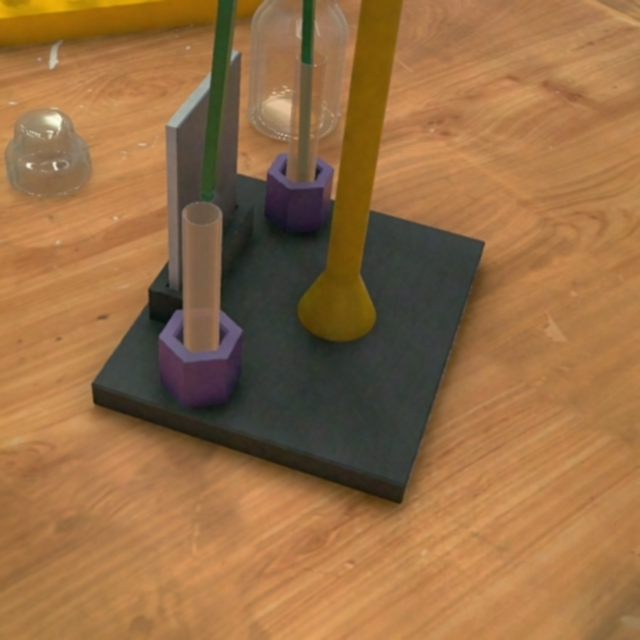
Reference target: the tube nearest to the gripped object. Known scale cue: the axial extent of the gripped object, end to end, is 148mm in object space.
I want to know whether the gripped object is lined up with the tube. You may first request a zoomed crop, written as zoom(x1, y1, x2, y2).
zoom(160, 140, 300, 280)
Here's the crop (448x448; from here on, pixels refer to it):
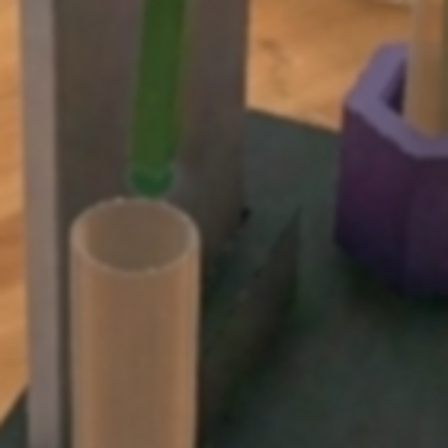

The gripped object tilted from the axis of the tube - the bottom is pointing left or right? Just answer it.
Left

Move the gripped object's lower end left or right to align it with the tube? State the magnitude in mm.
1.4 mm left

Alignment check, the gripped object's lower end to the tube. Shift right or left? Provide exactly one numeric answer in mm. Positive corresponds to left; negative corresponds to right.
+1.4

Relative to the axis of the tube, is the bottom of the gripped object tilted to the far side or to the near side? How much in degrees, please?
11° to the far side

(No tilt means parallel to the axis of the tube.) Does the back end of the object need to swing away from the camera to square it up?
Yes

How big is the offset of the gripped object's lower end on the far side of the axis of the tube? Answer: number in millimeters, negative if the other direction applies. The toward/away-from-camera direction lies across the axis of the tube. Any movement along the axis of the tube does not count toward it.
+2.1

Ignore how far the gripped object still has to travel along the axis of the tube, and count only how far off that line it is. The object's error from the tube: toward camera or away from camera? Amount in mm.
Away from camera, 2.1 mm.
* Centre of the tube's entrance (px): [134, 235]
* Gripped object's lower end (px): [149, 192]
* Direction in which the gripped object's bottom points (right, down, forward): [-0.17, 0.57, 0.81]
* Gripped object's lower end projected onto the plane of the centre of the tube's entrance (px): [149, 222]
